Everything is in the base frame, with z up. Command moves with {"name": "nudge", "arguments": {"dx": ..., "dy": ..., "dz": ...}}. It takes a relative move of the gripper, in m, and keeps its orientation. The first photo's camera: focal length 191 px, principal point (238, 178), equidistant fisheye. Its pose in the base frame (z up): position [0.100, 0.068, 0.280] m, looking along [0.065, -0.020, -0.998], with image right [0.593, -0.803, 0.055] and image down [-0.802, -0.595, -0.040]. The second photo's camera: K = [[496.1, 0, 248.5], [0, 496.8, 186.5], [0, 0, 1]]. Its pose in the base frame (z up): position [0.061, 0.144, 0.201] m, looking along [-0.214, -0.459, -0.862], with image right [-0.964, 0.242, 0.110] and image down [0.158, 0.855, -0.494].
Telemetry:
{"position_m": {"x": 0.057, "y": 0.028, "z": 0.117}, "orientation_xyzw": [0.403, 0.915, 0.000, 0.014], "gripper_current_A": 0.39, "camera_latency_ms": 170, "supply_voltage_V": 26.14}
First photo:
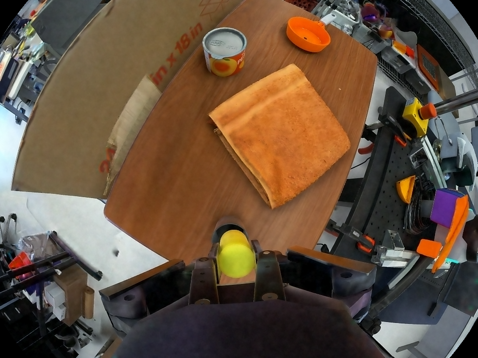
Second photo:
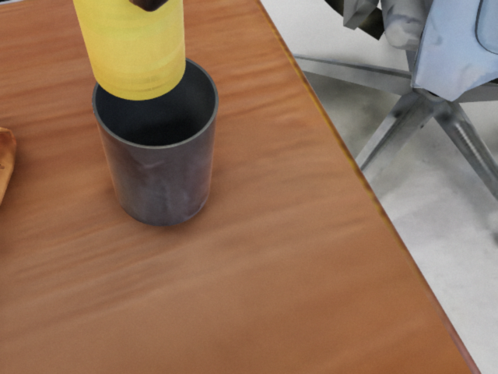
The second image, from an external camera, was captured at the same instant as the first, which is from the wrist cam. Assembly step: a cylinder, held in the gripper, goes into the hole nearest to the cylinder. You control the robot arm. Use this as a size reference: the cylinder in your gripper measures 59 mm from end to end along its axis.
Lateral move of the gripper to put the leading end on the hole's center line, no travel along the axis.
{"name": "nudge", "arguments": {"dx": -0.004, "dy": 0.001, "dz": 0.000}}
